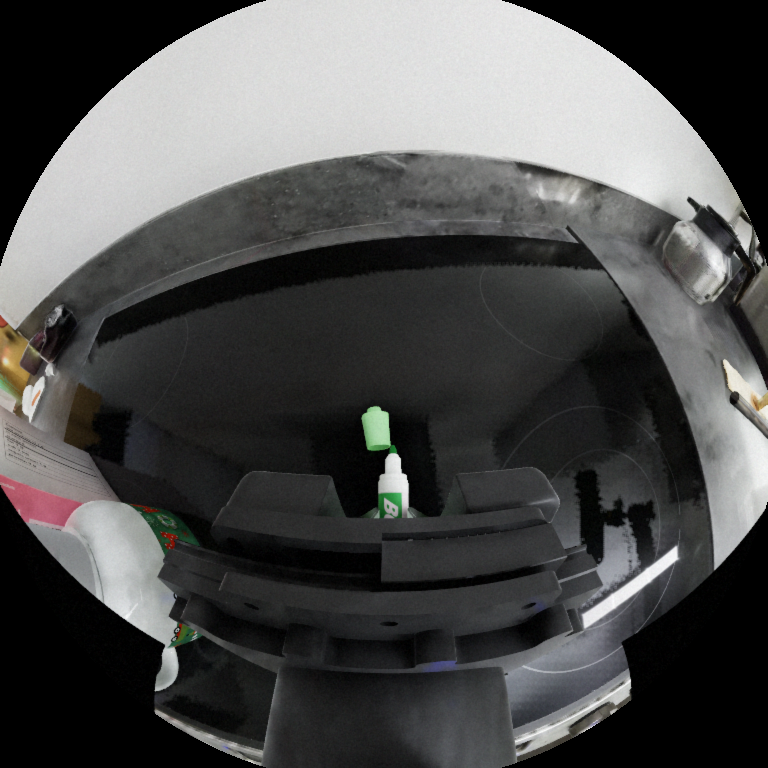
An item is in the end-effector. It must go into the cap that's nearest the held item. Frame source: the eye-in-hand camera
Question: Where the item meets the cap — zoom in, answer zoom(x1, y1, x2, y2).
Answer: zoom(350, 410, 450, 510)
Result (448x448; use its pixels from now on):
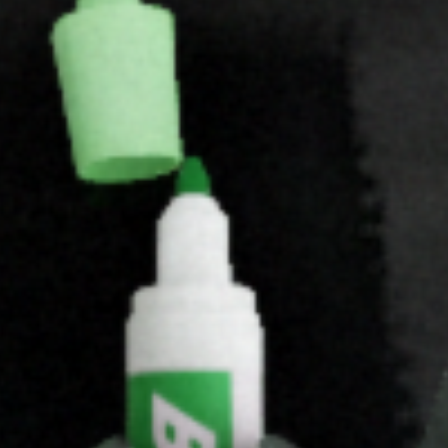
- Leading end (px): (192, 157)
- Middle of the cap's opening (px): (129, 168)
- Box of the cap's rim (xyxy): [82, 154, 176, 181]
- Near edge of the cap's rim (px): (126, 156)
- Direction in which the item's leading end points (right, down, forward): [0.00, -0.87, 0.49]
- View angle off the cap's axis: 76°
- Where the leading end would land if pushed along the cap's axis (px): (189, 135)
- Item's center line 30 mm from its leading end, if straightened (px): (224, 372)

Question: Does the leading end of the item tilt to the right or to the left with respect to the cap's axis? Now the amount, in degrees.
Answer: Right, 7°

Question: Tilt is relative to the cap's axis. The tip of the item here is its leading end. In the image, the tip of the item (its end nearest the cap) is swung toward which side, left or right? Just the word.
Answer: right

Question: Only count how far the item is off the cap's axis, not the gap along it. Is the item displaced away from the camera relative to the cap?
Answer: No

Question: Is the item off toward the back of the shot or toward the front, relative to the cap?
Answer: Toward the front

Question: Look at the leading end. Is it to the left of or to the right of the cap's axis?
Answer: Right
